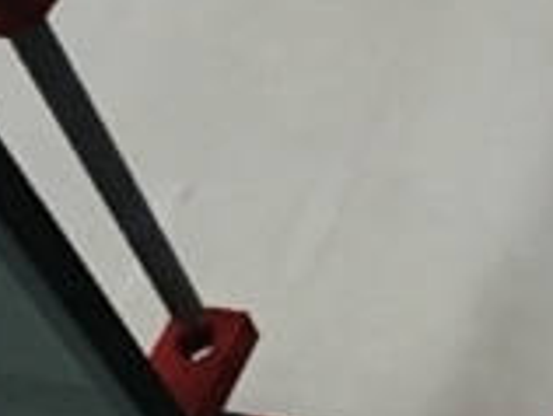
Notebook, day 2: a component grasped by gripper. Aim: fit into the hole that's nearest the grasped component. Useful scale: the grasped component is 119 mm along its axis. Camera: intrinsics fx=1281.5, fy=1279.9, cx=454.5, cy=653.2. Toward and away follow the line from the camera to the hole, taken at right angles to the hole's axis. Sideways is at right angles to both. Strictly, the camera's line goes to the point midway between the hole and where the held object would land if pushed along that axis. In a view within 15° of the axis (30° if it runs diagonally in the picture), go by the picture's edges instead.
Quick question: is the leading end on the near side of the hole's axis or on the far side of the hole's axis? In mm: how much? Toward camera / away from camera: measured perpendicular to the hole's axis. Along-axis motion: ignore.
Far side, 0.9 mm
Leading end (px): (195, 326)

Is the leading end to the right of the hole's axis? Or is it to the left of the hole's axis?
Right

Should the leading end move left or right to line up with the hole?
Left
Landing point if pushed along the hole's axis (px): (200, 334)

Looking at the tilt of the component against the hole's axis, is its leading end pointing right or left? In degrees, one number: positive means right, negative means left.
-1
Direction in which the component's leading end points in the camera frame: [0.22, 0.47, 0.86]
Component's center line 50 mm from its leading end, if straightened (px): (95, 158)
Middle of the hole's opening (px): (193, 341)
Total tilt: 1 degree
